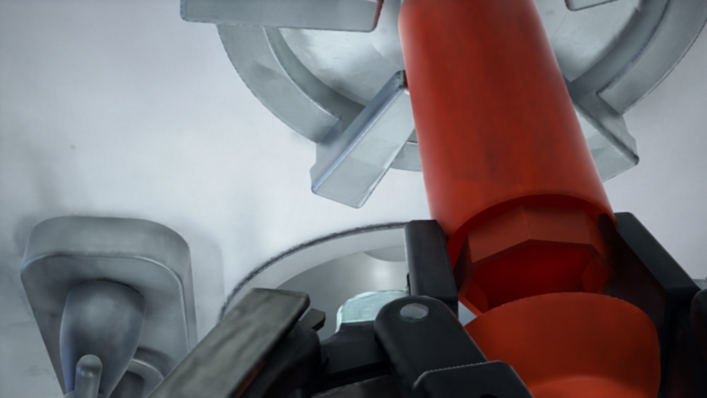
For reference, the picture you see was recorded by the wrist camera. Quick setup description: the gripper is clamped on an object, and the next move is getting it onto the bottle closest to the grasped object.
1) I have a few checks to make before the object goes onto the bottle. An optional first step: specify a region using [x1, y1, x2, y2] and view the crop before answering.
[367, 58, 707, 398]
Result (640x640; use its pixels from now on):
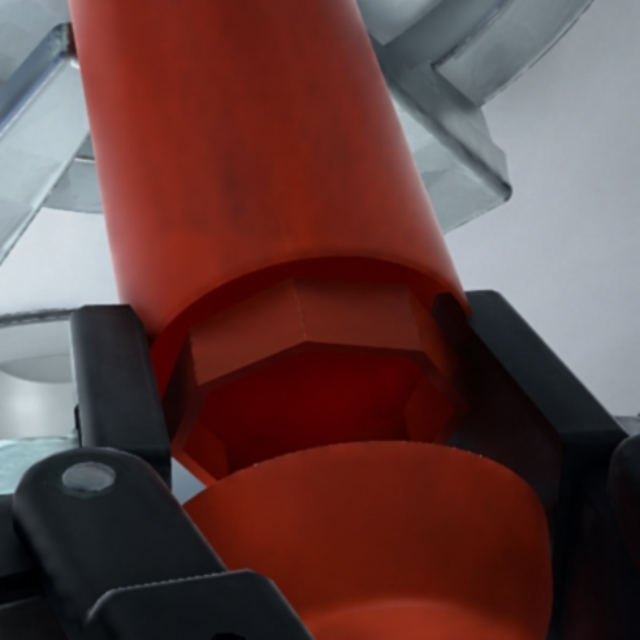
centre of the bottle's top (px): (317, 430)
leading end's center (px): (340, 553)
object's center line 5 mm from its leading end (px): (350, 603)
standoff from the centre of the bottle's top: 17 mm
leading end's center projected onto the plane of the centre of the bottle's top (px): (310, 401)
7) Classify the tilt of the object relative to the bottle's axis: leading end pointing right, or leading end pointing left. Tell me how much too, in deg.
0°
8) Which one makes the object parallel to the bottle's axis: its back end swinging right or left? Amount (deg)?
0°
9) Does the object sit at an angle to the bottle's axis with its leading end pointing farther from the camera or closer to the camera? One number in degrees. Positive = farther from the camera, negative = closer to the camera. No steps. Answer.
+1
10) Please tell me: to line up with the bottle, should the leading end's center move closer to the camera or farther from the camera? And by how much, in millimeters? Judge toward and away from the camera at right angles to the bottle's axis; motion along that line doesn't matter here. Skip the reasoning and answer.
5 mm farther
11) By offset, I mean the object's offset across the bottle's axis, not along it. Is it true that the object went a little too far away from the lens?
No
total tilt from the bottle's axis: 1°
